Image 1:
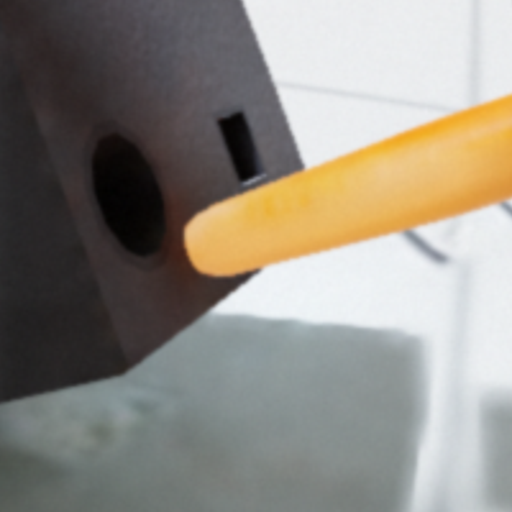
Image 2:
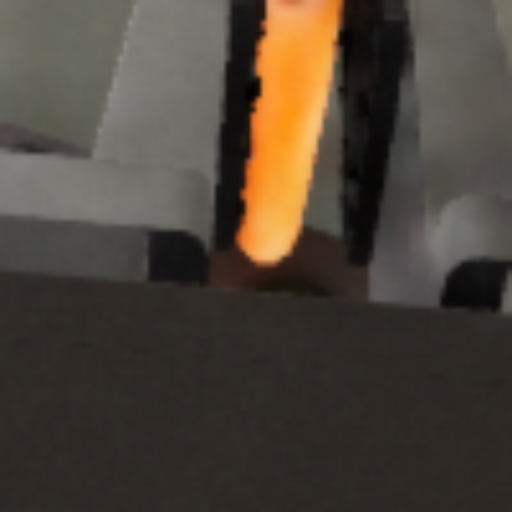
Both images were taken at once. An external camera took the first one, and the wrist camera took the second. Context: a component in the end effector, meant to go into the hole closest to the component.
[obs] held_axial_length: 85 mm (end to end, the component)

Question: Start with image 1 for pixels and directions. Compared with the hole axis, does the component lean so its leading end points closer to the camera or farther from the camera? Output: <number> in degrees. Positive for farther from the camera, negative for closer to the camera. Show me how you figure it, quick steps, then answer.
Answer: Leading end at [196, 248]
30 mm back along its center line: [492, 151]
If it were straight, that would be at [490, 154]
The difference has a component of 4.0 px farther from the camera
At about 1.76 px/mm, that's 4.0 / 1.76 = 2.3 mm
Its tail end leans asin(2.3 / 30) = 4° that way, so its leading end points closer to the camera
So: -4
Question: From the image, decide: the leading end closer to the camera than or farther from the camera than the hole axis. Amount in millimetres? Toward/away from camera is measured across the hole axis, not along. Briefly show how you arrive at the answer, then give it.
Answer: Image 1: leading end at [196, 248], hole at [130, 194]
Image 2: leading end at [264, 246], hole at [295, 318]
Let g be the gap along the axis, d the offset away from image 1's camera, and s the offset downward in image 1
s ≈ 6.8 mm
In image 1 it looks 4.3 mm out along the axis: 0.87 g + 0.49 d - 0.02 s = 4.3
In image 2 it looks -5.5 mm across the axis (right is positive): -0.99 d + 0.15 s = -5.5
Solving: g = 1.4 mm, d = 6.6 mm
So: 6.6 mm farther
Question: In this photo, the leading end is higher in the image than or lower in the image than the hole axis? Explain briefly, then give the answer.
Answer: Leading end at [196, 248], hole at [130, 194]
Gap along the axis ≈ 1.4 mm
Pushed straight in, it lands at [184, 252]
Its miss has a component of 71.3 px down in the image
Scale that way ≈ 10.49 px/mm
Offset = 71.3 / 10.49 = 6.8 mm
So: lower
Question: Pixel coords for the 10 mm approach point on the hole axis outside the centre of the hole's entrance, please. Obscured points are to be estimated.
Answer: [224, 161]
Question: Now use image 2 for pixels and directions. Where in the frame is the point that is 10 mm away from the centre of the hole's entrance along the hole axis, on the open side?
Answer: [310, 261]
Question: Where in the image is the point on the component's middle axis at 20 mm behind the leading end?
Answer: [281, 120]
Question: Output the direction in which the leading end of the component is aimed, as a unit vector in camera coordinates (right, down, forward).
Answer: [-0.10, 0.68, 0.72]
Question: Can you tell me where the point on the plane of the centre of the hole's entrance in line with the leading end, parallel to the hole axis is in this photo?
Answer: [262, 254]
